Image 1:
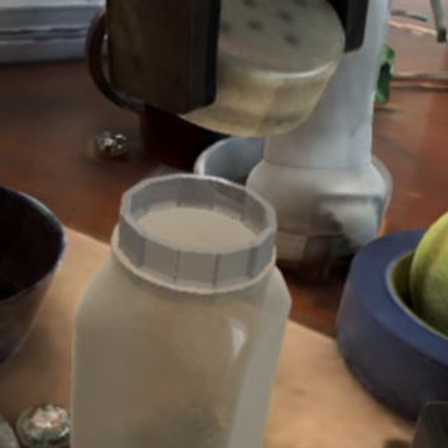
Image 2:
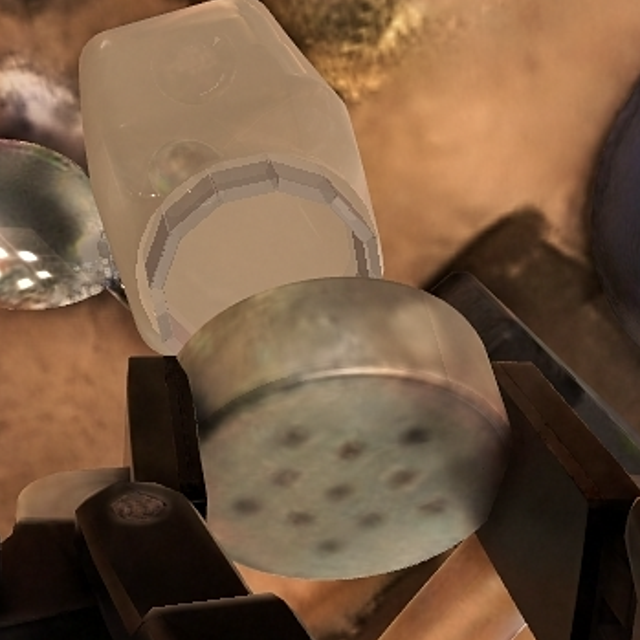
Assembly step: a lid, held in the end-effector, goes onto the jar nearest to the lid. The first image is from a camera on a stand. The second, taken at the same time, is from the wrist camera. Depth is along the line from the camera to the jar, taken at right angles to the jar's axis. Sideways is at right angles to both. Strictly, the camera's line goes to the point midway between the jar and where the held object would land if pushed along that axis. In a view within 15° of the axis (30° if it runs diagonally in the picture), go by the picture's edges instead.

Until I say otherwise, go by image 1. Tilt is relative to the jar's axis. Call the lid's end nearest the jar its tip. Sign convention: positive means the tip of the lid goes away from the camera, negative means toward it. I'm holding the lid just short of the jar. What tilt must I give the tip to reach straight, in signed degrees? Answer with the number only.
-14
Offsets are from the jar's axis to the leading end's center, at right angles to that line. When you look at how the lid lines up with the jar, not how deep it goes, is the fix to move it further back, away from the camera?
No
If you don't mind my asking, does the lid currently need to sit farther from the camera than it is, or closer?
closer
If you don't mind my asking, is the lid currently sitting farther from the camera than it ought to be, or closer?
farther
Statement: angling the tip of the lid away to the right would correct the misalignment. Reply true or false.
true
